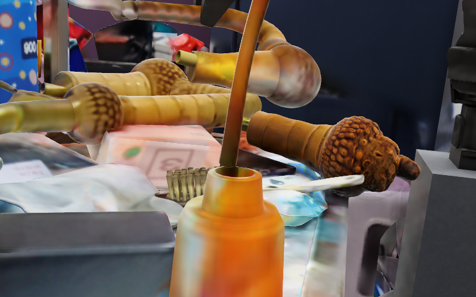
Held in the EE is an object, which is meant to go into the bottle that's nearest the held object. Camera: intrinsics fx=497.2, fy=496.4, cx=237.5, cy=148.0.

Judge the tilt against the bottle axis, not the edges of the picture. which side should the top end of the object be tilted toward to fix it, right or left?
left

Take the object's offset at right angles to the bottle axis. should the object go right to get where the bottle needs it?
yes

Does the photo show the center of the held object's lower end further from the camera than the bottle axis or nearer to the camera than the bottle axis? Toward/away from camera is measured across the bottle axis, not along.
Further

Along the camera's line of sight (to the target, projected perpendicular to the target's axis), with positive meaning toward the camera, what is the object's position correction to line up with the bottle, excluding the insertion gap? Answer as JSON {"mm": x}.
{"mm": 4.2}

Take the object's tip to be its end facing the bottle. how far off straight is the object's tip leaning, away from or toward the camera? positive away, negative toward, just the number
+4°

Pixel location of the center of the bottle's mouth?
(235, 171)

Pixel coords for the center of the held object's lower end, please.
(227, 165)

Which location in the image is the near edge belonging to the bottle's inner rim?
(234, 177)

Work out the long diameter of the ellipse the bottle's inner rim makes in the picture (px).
39

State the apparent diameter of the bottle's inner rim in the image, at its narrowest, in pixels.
10

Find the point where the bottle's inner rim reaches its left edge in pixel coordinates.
(215, 170)

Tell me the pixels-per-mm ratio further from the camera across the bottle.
0.7

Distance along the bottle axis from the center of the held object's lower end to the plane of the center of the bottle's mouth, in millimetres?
1.2 mm

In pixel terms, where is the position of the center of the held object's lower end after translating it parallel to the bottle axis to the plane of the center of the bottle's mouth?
(226, 168)

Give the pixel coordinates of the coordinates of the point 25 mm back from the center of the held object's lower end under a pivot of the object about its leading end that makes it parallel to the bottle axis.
(231, 101)
